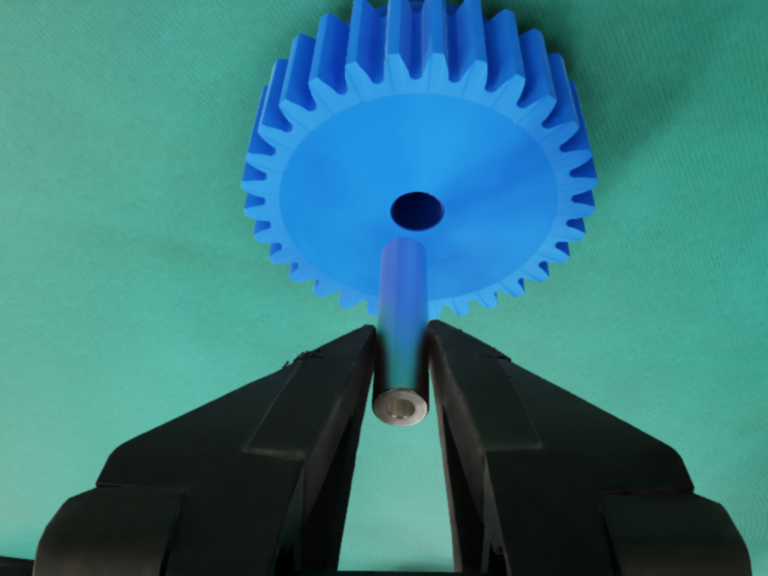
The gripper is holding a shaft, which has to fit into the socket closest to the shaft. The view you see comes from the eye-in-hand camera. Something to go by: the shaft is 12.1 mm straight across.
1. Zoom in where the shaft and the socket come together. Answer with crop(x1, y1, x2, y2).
crop(260, 170, 530, 440)
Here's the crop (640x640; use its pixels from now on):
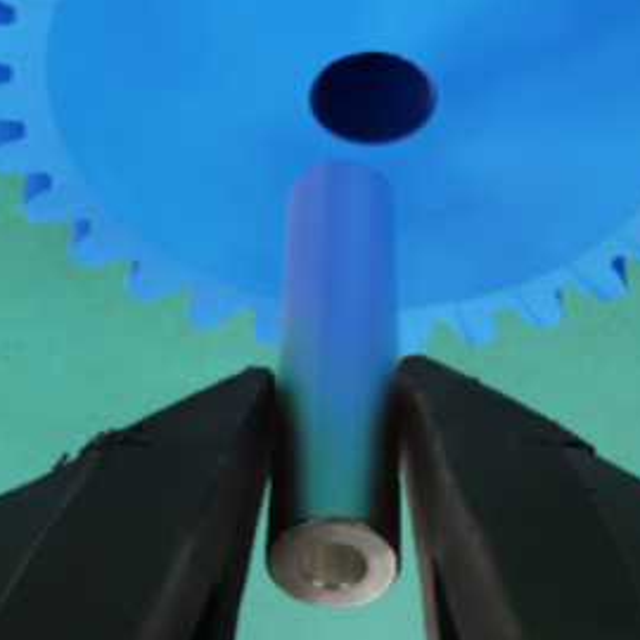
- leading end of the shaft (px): [342, 200]
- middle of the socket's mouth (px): [372, 100]
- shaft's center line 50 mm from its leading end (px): [333, 537]
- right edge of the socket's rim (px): [432, 100]
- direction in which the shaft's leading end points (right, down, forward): [0.04, -0.64, 0.77]
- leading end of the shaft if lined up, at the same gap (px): [372, 190]
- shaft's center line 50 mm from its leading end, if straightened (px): [333, 589]
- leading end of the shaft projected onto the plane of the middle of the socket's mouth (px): [343, 110]
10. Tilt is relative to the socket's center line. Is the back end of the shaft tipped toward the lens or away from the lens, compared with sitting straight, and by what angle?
Toward the lens, 9.1°
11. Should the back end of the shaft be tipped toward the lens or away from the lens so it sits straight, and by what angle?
Away from the lens, 9.1°
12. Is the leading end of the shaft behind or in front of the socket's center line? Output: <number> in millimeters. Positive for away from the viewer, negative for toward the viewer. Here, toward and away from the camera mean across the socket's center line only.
+1.7
